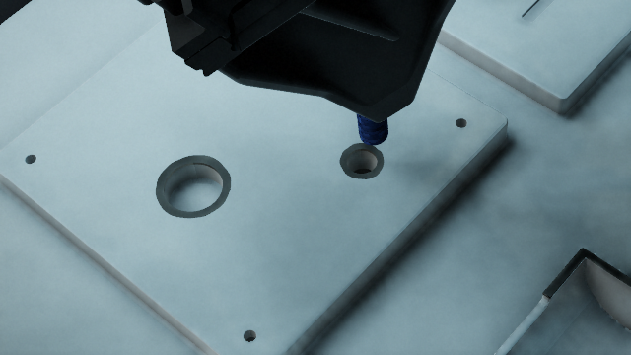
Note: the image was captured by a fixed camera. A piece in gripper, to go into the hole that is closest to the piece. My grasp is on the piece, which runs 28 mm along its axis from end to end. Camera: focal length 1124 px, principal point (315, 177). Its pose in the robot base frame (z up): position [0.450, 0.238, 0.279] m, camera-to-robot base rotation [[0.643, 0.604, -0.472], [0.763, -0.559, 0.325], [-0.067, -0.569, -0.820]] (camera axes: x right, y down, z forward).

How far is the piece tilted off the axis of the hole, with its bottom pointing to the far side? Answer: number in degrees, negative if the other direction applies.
2
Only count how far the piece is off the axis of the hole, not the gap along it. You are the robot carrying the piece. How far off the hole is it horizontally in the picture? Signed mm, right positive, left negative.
+4 mm
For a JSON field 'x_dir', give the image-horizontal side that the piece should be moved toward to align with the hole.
left
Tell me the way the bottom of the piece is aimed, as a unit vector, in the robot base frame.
[0.01, 0.05, -1.00]
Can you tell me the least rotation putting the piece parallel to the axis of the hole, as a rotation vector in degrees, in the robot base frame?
[-3, 0, 0]
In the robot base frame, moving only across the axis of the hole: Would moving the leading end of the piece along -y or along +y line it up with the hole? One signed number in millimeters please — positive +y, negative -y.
-3
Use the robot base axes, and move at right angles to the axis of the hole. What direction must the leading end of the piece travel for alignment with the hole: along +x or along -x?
-x
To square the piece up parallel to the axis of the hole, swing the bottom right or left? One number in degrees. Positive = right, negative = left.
-3
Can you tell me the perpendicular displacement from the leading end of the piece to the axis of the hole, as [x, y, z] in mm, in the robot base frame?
[-2.1, -3.2, 0.0]
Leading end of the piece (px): (373, 133)
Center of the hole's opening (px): (361, 161)
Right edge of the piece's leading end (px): (388, 132)
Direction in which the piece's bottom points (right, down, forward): [0.11, 0.54, 0.83]
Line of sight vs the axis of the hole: 36°
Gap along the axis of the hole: 12 mm
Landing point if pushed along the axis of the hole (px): (374, 159)
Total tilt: 3°
